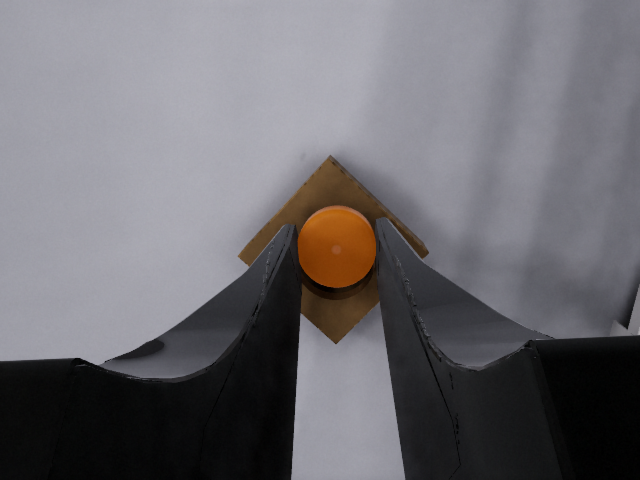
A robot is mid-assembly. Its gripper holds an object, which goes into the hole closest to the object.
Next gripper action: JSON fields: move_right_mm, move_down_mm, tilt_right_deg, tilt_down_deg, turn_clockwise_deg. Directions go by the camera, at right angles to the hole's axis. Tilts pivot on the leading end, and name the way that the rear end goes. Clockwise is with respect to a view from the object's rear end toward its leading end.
{"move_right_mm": -0.7, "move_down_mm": 6.6, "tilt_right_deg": 0, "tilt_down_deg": 4, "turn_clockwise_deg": 0}
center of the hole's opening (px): [335, 262]
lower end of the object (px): [337, 243]
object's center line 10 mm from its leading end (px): [336, 249]
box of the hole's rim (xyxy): [295, 222, 374, 299]
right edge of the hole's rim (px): [375, 262]
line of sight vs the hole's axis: 15°
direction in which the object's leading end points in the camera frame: [0.06, -0.15, 0.99]
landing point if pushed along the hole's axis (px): [337, 239]
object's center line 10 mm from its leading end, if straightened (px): [336, 251]
